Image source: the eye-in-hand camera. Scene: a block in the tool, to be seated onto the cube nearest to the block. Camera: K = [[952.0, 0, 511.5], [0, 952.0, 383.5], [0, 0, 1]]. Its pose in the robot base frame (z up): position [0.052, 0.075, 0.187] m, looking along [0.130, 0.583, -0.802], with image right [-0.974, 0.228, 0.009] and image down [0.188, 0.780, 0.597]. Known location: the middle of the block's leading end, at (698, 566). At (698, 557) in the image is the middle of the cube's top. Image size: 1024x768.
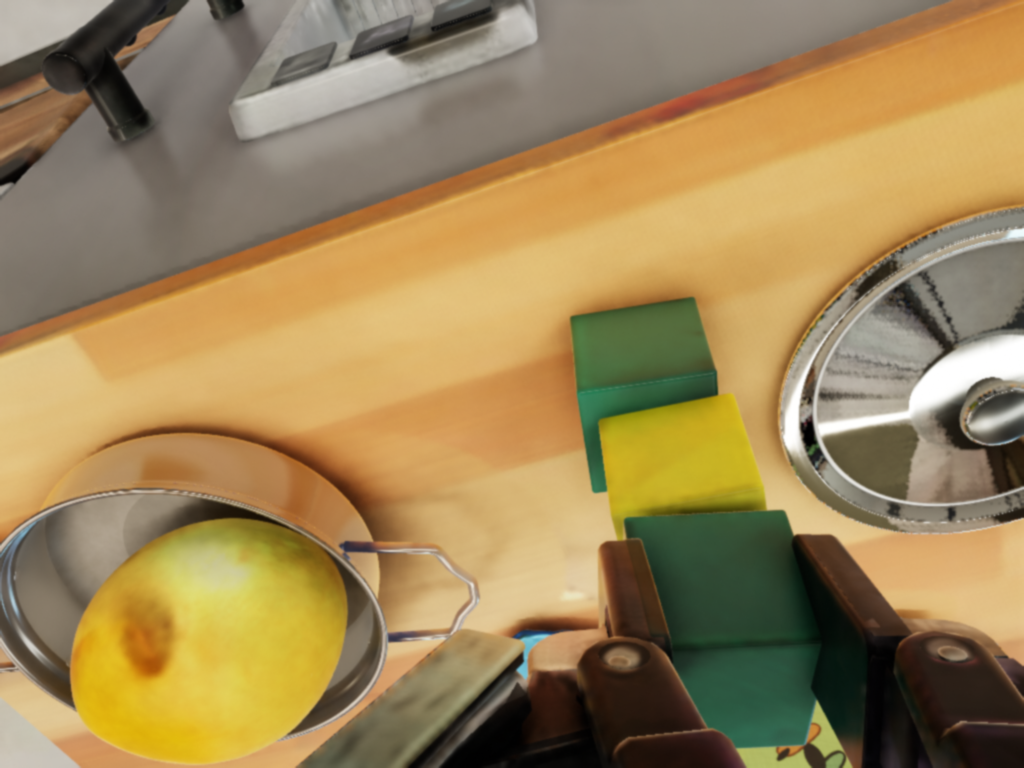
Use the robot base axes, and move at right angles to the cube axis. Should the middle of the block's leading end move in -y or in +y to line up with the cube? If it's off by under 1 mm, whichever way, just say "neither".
+y

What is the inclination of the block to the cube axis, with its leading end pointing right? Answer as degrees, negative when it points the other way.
-1

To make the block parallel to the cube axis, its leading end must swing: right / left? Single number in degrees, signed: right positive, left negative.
1

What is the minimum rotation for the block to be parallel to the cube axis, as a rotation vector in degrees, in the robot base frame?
[0, 1, 0]

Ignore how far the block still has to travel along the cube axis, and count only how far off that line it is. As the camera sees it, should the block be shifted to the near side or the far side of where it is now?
the far side

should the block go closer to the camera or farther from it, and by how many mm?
farther from the camera, 2.7 mm

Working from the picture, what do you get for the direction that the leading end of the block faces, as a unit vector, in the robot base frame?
[0.01, -0.01, -1.00]

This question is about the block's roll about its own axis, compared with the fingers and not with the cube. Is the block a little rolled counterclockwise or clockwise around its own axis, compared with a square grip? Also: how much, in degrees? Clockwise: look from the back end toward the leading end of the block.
counterclockwise, 1°

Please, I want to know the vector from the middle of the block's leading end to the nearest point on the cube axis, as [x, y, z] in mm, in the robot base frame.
[-0.3, 2.7, 0.0]

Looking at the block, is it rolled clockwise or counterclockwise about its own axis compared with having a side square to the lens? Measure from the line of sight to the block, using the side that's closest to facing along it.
clockwise

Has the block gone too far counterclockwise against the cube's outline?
No

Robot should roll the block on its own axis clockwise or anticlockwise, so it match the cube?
anticlockwise
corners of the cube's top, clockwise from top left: (611, 513), (766, 486), (778, 598), (636, 620)
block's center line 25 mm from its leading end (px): (725, 679)
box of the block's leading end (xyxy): [619, 507, 785, 620]
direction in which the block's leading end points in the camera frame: [-0.02, -0.60, 0.80]
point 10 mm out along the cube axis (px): (706, 597)

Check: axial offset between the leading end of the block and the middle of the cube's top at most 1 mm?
no
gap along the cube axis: 4.7 mm
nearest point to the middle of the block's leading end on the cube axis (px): (702, 575)
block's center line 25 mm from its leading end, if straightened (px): (723, 679)
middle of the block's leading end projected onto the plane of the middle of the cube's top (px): (694, 548)
